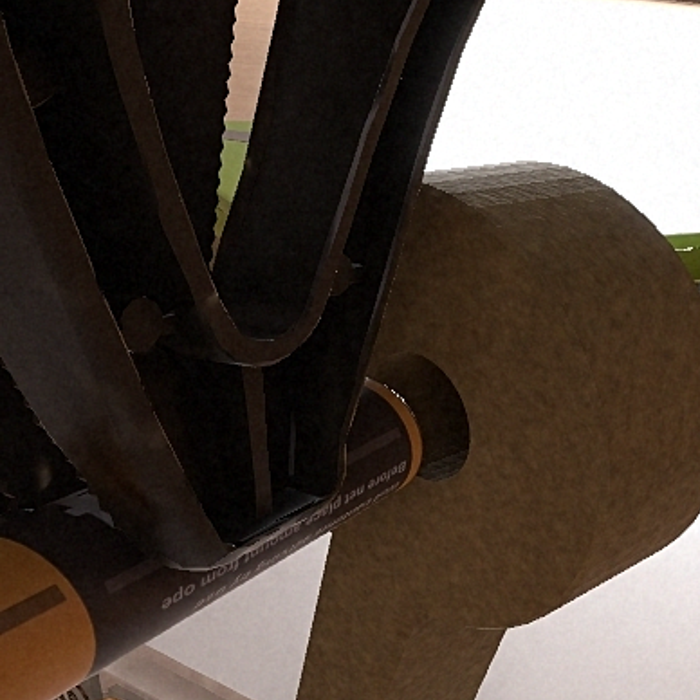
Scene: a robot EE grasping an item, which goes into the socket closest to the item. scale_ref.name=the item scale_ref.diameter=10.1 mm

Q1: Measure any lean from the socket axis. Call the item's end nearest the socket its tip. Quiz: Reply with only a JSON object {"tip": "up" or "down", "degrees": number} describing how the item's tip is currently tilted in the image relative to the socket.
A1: {"tip": "up", "degrees": 6.5}

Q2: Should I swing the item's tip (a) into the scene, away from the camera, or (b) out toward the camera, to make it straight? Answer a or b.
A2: b
